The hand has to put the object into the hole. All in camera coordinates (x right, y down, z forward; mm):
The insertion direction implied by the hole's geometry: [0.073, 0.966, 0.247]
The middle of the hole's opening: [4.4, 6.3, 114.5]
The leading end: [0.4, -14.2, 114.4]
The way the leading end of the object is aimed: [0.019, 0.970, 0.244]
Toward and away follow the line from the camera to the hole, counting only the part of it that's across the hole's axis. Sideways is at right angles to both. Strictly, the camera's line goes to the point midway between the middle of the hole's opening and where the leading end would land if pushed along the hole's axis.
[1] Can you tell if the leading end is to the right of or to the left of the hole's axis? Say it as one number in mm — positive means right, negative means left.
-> -2.6
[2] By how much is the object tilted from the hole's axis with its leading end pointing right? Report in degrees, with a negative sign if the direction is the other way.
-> -3.1
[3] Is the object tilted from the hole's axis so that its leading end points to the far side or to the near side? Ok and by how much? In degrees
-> near side, 0.2°
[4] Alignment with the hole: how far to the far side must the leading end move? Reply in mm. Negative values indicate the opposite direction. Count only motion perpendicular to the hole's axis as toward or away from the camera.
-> -4.9
